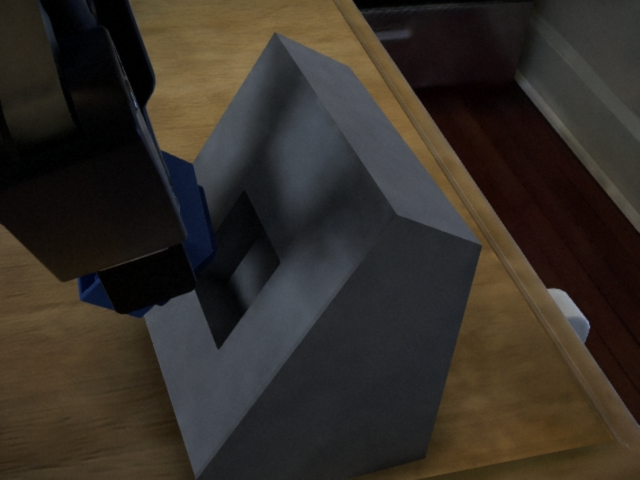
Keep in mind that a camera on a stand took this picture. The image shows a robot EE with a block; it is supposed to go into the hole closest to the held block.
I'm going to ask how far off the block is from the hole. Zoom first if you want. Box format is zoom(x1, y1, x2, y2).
zoom(80, 160, 360, 440)
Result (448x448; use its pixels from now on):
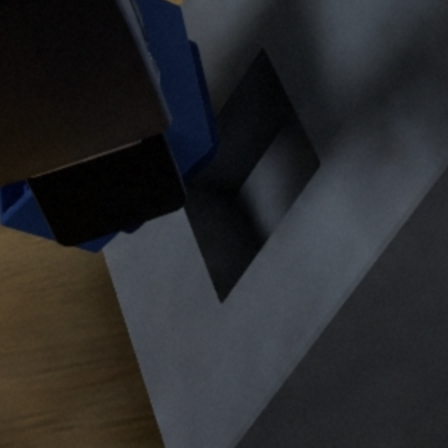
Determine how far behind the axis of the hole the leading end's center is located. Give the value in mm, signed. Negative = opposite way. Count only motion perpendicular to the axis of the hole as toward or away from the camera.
4.4
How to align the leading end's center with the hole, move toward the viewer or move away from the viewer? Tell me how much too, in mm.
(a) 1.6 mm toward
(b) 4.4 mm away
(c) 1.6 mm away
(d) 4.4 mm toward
d
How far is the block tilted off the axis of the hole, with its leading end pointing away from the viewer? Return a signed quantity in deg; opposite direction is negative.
5
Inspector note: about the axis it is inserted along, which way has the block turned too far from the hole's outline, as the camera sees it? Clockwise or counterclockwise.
clockwise
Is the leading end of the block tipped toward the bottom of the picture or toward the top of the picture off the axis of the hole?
down
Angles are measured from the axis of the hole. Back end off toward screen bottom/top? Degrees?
Toward screen top, 4°
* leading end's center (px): [161, 137]
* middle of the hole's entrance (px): [242, 173]
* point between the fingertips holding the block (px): [102, 134]
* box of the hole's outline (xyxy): [173, 46, 321, 305]
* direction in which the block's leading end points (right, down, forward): [0.70, 0.29, 0.65]
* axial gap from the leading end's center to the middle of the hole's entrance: 14.7 mm
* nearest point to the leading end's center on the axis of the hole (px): [170, 153]
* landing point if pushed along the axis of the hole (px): [233, 157]
